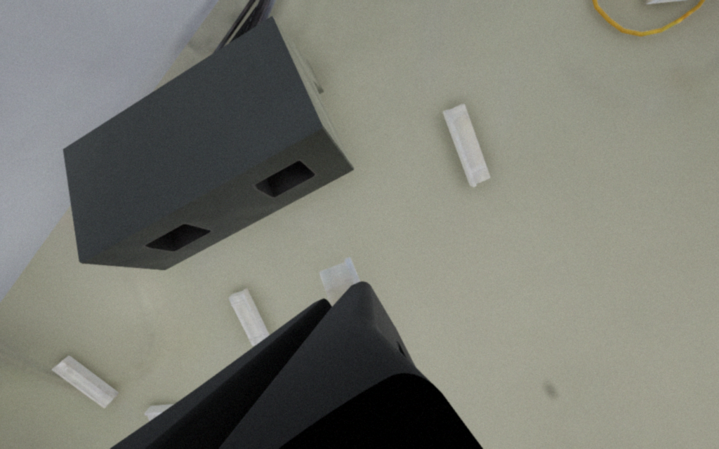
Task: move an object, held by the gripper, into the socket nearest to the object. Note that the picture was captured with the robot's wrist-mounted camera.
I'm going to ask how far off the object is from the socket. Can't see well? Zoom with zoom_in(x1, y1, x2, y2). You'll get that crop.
zoom_in(220, 150, 430, 360)
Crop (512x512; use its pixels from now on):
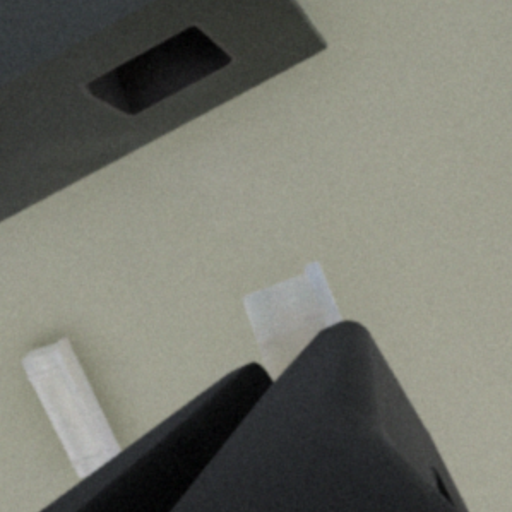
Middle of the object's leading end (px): x=279, y=280
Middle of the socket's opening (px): x=160, y=73
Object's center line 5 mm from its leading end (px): x=298, y=330
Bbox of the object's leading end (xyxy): [239, 260, 318, 300]
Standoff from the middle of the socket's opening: 23 mm
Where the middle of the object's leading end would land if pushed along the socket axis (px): x=198, y=80
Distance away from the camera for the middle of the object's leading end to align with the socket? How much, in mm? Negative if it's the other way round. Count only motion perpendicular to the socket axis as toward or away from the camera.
-4
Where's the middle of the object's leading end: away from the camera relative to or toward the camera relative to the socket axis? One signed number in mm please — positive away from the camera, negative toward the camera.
4
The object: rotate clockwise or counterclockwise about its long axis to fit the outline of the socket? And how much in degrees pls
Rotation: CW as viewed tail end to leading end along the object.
Counterclockwise, 19 deg
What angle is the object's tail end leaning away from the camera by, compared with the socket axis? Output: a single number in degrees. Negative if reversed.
-2
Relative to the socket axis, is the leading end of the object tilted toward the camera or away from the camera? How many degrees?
Away, 2 deg
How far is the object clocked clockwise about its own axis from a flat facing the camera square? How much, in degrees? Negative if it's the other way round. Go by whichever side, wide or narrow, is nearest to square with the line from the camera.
3
